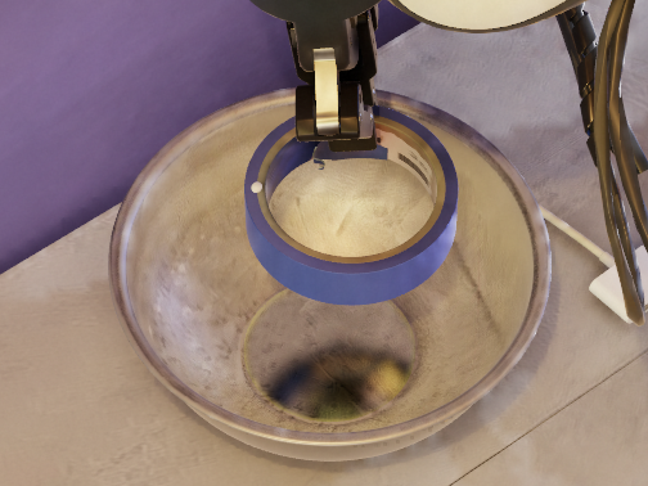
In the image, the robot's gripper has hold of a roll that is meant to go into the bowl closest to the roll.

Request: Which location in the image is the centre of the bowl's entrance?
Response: (330, 256)
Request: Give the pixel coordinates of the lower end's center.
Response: (351, 219)
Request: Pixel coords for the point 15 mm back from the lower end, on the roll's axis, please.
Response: (351, 199)
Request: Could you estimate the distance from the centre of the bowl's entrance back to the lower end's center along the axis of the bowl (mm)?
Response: 8.7
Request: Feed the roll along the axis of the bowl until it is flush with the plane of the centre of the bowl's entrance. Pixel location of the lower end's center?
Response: (350, 230)
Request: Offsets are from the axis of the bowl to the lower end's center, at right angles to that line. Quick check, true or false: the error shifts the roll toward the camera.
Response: False
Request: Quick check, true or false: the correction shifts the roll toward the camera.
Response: True
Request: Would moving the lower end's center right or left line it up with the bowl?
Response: left
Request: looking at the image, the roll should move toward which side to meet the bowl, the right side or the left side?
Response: the left side
